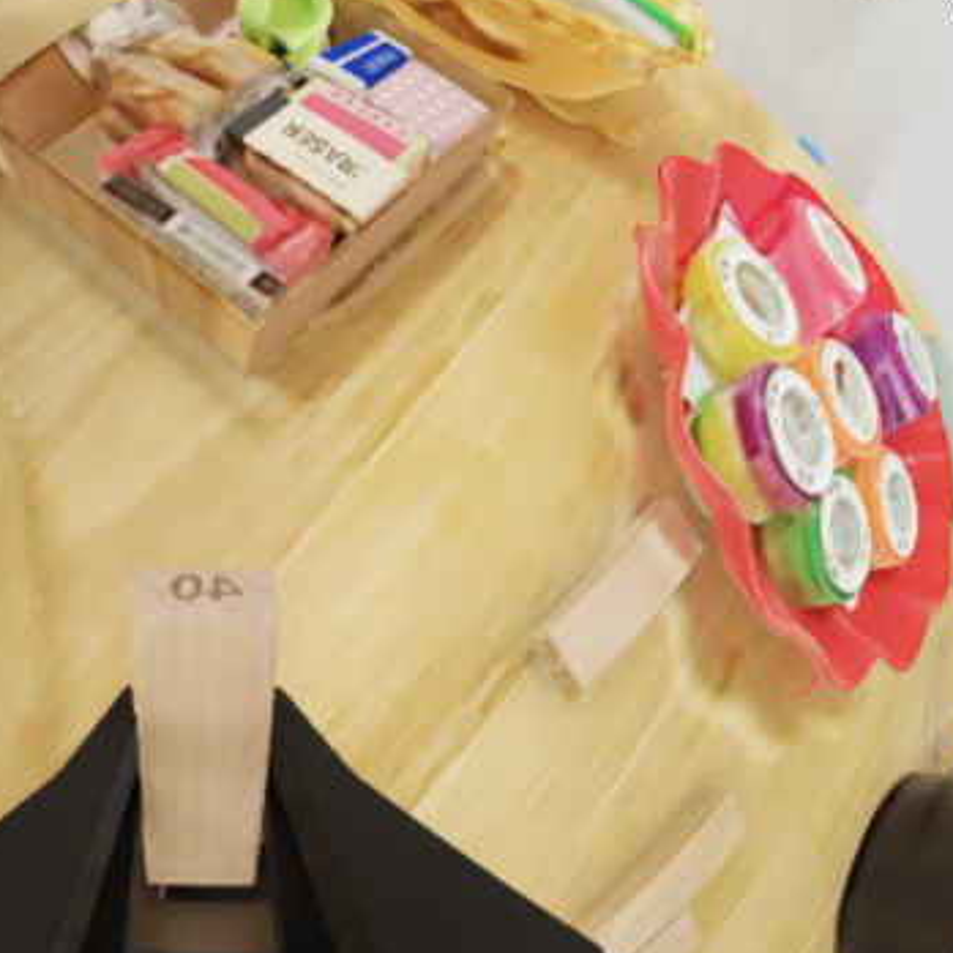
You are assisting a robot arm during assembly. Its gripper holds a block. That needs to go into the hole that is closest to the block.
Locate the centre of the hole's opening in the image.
(224, 870)
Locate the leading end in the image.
(201, 861)
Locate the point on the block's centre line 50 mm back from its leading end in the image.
(203, 675)
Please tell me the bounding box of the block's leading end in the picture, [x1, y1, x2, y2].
[147, 836, 254, 886]
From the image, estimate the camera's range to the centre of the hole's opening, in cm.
14.0 cm
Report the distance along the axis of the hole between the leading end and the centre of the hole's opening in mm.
4 mm
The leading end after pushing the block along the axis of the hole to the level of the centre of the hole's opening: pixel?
(201, 873)
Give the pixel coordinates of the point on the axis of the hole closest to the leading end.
(224, 858)
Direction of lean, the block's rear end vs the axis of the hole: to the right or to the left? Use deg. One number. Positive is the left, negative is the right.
0
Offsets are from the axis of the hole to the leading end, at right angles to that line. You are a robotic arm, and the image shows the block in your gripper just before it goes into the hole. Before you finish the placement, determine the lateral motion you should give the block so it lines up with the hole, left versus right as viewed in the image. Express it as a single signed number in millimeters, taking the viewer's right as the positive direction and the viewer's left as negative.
+5 mm
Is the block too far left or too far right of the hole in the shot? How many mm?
Left, 5 mm
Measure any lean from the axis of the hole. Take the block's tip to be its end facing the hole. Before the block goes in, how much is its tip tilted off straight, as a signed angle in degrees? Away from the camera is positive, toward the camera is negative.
+8°
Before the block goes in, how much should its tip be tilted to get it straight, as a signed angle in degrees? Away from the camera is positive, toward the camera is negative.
-8°
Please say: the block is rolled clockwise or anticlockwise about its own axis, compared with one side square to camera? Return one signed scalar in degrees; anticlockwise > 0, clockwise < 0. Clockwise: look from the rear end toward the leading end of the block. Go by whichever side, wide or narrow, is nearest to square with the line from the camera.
0
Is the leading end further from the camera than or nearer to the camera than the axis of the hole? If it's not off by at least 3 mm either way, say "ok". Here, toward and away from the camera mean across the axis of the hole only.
ok
